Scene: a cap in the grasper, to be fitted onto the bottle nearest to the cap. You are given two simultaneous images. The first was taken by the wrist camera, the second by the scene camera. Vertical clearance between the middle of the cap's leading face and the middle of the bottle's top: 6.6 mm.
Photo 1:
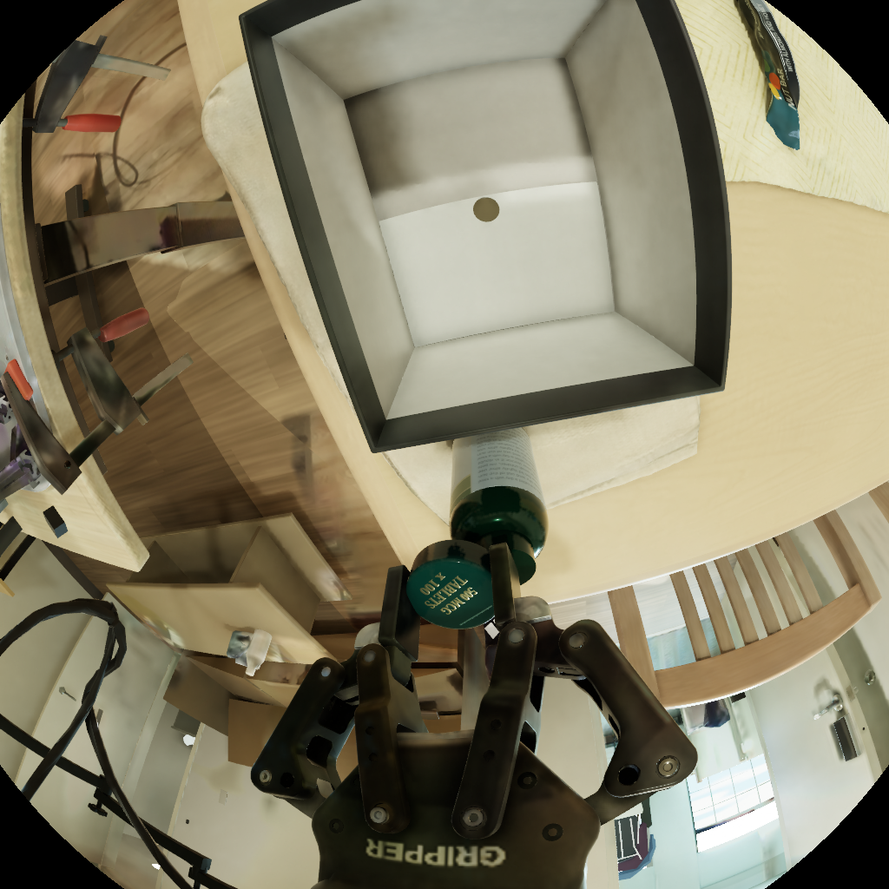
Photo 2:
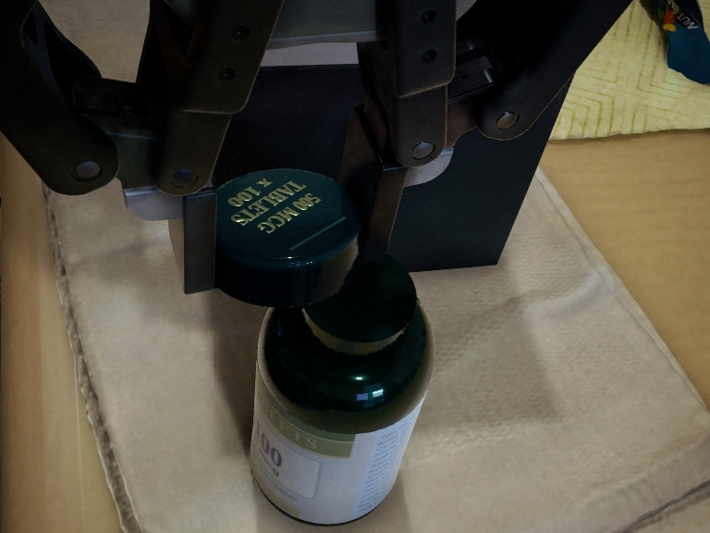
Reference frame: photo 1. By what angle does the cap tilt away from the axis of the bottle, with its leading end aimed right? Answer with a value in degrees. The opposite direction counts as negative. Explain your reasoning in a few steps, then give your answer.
Leading end at [457, 576]
10 mm back along its center line: [454, 591]
If it were straight, that would be at [457, 595]
The difference has a component of 2.0 px left
At about 2.44 px/mm, that's 2.0 / 2.44 = 0.8 mm
Its rear end leans asin(0.8 / 10) = 5° that way, so its leading end points right
Answer: 5
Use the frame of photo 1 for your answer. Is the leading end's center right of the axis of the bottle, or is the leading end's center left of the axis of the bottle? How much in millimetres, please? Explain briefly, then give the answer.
Leading end at [457, 576], bottle at [502, 570]
Gap along the axis ≈ 6.6 mm
Pushed straight on, it lands at [457, 564]
Its miss has a component of 44.8 px left
Scale that way ≈ 2.25 px/mm
Offset = 44.8 / 2.25 = 19.9 mm
Answer: left, 19.9 mm
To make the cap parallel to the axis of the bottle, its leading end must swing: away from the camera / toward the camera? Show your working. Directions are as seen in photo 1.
If it were straight, the cap would be seen about 53° from end-on
It's seen about 40° from end-on
Its rear end leans 53 - 40 = 13° toward the camera, so its leading end points away from the camera
Answer: toward
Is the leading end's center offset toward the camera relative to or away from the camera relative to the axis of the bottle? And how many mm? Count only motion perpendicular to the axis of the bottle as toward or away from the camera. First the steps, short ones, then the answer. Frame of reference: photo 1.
Photo 1: leading end at [457, 576], bottle at [502, 570]
Photo 2: leading end at [283, 256], bottle at [358, 292]
Let g be the gap along the axis, d the offset away from photo 1's camera, and s the offset to the right in photo 1
s ≈ -20.0 mm
In photo 1 it looks 0.9 mm out along the axis: 0.79 g + 0.61 d + 0.04 s = 0.9
In photo 2 it looks 4.9 mm out along the axis: 0.59 g - 0.79 d + 0.17 s = 4.9
Solving: g = 6.5 mm, d = -5.6 mm
Answer: toward, 5.6 mm
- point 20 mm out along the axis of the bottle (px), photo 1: [505, 607]
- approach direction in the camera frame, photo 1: [0.04, -0.54, 0.84]
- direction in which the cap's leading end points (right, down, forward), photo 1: [0.14, -0.34, 0.93]
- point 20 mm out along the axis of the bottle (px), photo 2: [369, 244]
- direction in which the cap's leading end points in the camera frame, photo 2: [-0.03, 0.77, 0.64]
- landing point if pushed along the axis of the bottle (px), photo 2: [281, 271]
